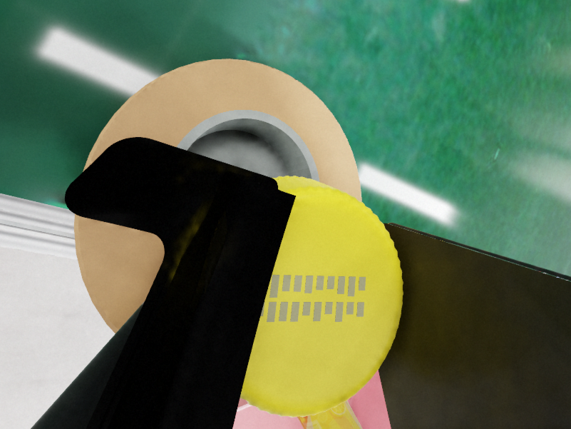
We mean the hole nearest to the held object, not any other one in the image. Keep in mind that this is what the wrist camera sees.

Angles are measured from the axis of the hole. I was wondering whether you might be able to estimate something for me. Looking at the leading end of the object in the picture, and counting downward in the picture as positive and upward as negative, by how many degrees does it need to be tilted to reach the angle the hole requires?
+12°
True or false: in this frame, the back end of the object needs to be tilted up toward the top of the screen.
True
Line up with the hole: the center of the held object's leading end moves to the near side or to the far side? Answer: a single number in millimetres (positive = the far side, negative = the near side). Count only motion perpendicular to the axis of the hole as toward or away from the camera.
-5
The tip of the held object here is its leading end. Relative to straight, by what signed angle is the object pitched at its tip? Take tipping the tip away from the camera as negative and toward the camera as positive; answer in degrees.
-15°
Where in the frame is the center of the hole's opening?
(250, 189)
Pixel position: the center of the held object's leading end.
(286, 256)
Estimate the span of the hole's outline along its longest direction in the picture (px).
156 px
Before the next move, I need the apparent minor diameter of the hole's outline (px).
140 px
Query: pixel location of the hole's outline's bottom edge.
(247, 274)
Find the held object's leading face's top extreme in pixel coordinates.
(289, 175)
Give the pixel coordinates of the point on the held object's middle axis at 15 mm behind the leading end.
(306, 285)
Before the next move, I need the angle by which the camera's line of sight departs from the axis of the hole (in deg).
22 deg
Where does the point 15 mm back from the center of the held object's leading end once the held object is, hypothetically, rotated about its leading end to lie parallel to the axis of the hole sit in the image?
(328, 262)
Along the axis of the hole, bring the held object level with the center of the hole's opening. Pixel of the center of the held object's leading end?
(271, 253)
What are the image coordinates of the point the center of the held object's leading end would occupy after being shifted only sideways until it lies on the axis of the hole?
(263, 186)
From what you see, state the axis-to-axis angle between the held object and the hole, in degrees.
19 deg
